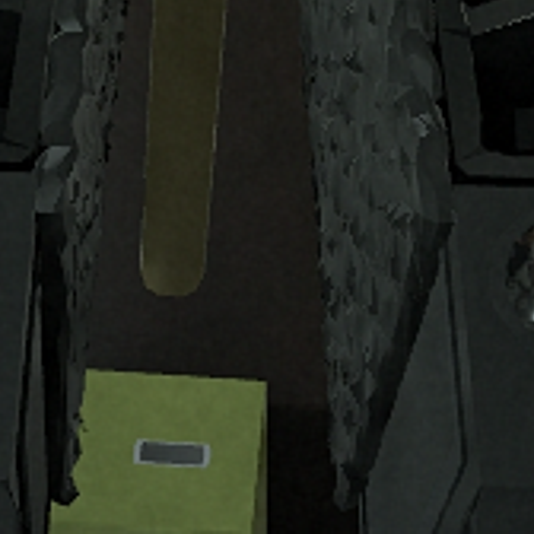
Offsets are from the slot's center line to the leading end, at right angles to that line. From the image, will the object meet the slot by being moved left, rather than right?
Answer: Yes

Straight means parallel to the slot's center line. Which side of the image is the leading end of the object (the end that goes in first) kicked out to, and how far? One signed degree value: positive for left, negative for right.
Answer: 5°

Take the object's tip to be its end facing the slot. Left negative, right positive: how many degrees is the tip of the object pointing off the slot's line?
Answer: -5°

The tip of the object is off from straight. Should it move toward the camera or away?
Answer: away

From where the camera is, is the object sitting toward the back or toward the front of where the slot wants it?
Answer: back
